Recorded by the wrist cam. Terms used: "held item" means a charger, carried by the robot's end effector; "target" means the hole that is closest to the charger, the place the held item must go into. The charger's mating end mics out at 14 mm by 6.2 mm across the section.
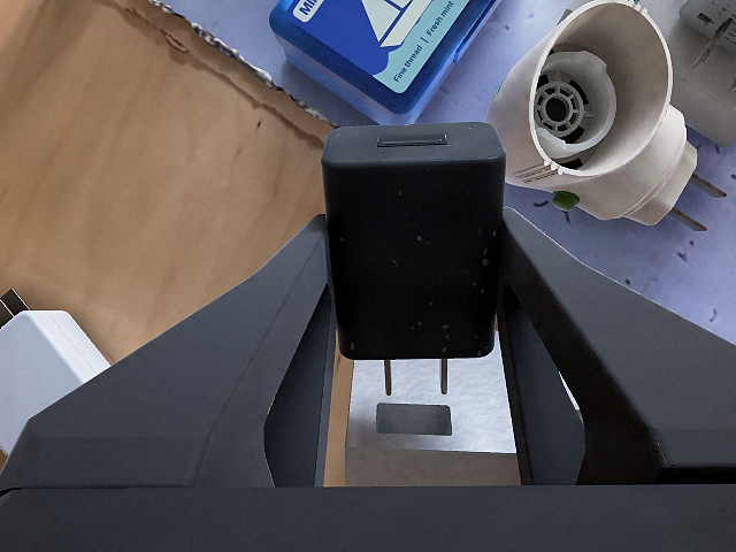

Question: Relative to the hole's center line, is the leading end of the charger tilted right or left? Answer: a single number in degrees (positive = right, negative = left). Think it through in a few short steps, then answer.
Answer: Leading end at (415, 386)
50 mm back along its center line: (412, 188)
If it were straight, that would be at (427, 187)
The difference has a component of 15.0 px left
At about 5.25 px/mm, that's 15.0 / 5.25 = 2.9 mm
Its tail end leans asin(2.9 / 50) = 3° that way, so its leading end points right
=> 3
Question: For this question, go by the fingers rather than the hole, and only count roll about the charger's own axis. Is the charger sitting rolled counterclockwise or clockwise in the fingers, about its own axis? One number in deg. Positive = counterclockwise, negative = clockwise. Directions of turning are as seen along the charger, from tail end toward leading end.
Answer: 1
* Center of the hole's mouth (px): (413, 418)
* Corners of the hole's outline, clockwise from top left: (376, 402), (449, 405), (452, 435), (375, 433)
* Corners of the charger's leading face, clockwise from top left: (385, 378), (445, 377), (447, 395), (385, 396)
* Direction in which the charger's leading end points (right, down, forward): [0.05, 0.85, 0.53]
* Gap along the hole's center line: 10.7 mm
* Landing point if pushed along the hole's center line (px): (413, 420)
